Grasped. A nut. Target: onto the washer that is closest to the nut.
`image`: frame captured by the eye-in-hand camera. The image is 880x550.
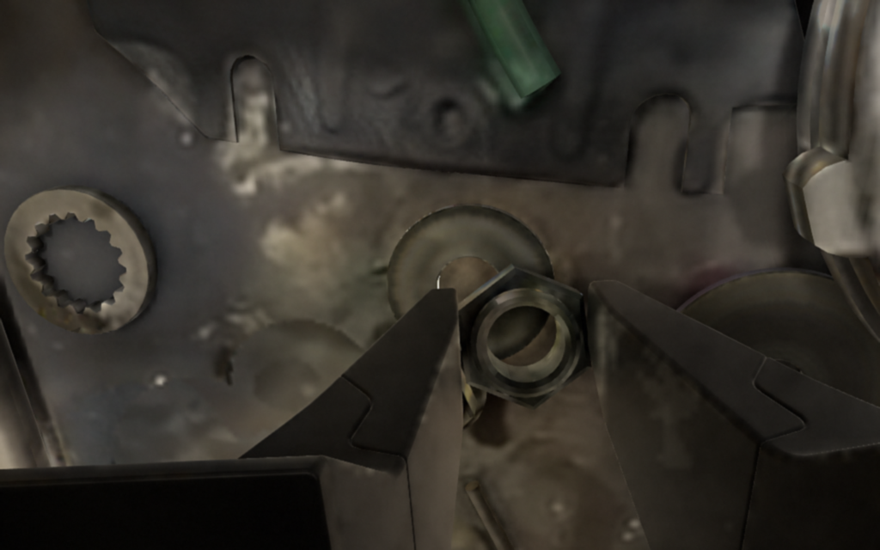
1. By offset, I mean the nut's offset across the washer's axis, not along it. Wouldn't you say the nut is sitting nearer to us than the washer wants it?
No
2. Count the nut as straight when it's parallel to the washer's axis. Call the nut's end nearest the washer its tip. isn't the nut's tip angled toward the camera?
no
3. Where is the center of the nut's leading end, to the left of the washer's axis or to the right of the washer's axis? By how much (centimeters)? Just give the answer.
0.95 cm right
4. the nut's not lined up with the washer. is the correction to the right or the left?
to the left
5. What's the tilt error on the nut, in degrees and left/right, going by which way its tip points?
4° left
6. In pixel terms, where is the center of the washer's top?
(469, 288)
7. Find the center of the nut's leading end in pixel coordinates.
(520, 331)
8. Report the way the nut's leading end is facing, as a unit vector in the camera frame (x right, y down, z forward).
[0.03, -0.13, 0.99]
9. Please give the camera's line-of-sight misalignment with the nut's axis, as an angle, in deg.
13
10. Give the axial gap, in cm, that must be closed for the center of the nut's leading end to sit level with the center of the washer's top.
0.53 cm
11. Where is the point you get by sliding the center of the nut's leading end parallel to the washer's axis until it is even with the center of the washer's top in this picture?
(520, 319)
